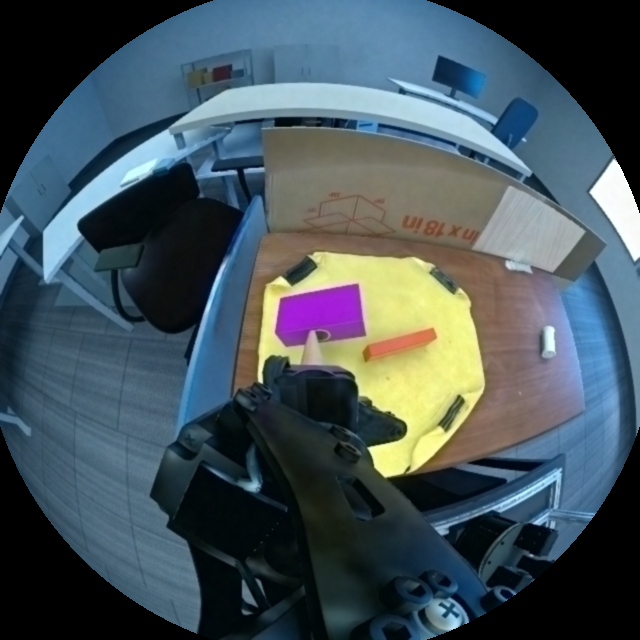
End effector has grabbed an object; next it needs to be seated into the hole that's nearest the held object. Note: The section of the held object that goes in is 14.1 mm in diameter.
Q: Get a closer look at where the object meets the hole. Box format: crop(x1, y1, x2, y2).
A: crop(260, 300, 360, 400)
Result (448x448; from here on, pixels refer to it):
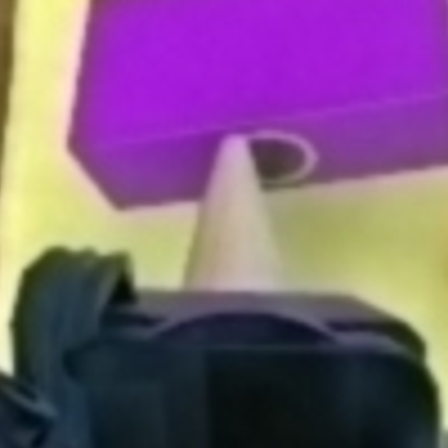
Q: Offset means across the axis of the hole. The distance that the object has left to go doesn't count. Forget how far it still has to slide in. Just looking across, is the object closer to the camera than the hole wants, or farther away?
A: closer
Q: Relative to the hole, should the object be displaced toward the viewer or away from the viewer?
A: Away from the viewer
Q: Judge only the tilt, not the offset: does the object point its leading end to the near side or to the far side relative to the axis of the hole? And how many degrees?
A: 9° to the near side
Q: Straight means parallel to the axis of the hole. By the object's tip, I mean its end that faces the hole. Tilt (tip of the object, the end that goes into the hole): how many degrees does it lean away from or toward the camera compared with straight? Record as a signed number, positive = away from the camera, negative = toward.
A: -9°
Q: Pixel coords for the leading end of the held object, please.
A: (234, 136)
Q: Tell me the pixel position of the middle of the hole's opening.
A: (269, 158)
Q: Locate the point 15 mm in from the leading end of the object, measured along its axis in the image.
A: (232, 211)
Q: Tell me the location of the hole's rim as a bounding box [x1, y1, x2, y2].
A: [231, 137, 307, 178]
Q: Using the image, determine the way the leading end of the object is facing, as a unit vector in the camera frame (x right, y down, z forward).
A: [0.02, -0.89, 0.46]
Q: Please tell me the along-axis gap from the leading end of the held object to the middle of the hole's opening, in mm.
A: 0.2
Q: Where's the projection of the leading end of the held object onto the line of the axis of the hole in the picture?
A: (269, 159)
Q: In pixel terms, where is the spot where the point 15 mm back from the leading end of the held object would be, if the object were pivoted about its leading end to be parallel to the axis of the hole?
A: (231, 205)
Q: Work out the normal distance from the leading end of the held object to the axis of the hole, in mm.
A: 10.4
